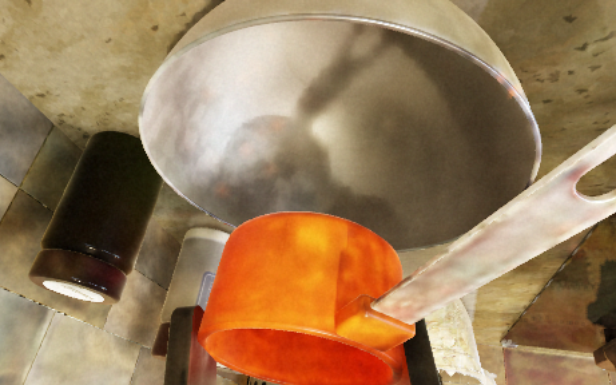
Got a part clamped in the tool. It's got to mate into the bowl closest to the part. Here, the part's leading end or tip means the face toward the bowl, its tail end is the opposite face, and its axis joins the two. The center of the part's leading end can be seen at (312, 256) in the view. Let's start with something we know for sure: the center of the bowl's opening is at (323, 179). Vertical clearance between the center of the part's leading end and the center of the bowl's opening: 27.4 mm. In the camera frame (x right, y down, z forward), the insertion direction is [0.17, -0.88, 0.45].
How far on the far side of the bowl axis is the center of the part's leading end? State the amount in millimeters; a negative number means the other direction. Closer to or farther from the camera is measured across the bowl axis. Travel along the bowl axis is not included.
0.3
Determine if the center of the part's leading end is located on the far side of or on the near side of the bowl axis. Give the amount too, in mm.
far side, 0.3 mm
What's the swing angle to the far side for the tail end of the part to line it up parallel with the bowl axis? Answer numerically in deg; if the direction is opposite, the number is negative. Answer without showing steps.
7
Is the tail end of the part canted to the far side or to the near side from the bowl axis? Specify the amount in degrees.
near side, 7°
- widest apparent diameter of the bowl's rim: 394 px
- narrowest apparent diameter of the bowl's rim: 229 px
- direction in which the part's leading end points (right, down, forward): [0.18, -0.81, 0.56]
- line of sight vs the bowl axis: 58°
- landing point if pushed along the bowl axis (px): (323, 180)
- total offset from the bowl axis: 0.3 mm
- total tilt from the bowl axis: 7°
